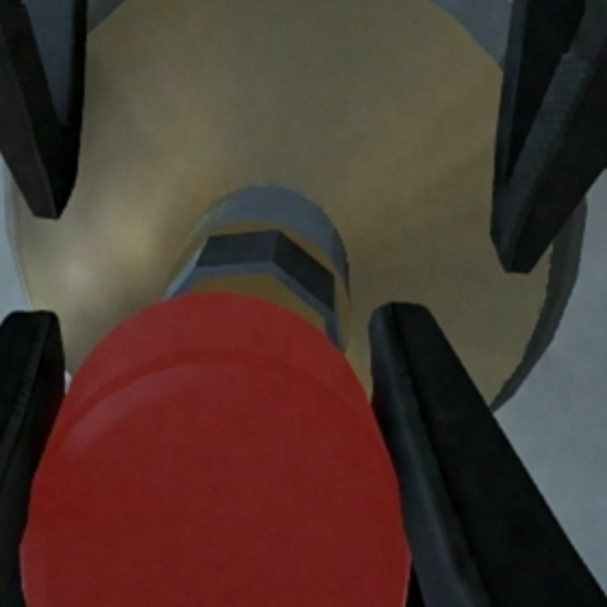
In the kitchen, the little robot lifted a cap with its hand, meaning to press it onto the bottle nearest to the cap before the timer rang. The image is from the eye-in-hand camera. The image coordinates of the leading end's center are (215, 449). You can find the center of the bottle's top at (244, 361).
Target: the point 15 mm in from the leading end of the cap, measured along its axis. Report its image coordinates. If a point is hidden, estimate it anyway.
(215, 530)
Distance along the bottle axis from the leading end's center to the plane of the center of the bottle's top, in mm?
30.6 mm
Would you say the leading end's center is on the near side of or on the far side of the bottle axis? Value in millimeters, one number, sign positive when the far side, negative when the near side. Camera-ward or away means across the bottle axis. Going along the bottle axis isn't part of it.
-2.9
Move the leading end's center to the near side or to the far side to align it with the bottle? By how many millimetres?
2.9 mm to the far side
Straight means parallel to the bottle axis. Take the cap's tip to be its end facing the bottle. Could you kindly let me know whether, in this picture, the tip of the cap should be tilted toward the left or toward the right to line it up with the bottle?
The tip should be tilted toward the right.
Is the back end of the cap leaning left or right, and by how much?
Right, 6°
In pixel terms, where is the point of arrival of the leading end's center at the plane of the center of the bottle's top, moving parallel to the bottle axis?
(243, 337)
